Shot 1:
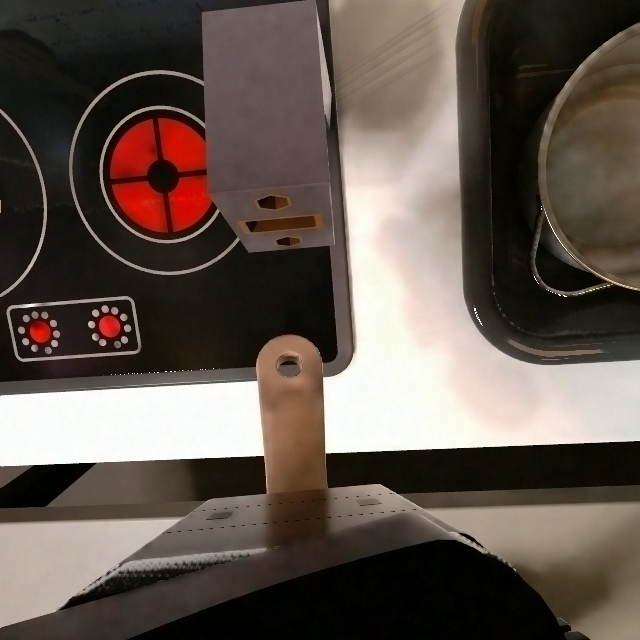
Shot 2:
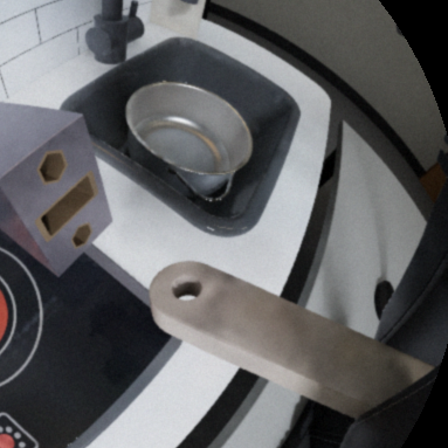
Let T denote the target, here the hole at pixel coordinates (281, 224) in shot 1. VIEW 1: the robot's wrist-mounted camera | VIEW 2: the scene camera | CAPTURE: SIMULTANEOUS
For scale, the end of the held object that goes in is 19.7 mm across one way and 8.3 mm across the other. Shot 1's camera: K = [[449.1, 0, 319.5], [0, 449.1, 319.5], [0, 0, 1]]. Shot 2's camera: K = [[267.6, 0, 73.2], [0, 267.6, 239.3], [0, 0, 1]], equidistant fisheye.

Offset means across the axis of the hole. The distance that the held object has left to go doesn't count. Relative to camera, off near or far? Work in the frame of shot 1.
Far
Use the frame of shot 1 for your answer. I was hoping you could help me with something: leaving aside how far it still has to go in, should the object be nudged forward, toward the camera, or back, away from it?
forward
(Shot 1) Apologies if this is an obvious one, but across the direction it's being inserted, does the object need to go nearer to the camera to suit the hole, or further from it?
nearer
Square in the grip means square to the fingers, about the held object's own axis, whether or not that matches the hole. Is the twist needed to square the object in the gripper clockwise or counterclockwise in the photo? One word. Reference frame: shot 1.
counterclockwise
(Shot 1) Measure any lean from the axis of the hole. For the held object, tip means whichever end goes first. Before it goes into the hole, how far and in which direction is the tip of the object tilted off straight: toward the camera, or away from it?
14° away from the camera
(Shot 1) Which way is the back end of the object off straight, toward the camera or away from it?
Toward the camera, by 14°.
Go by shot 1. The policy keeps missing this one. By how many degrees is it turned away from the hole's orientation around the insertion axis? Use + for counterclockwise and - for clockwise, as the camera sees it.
-9°
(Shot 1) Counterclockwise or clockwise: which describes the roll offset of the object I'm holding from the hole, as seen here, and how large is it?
Clockwise, 9°.
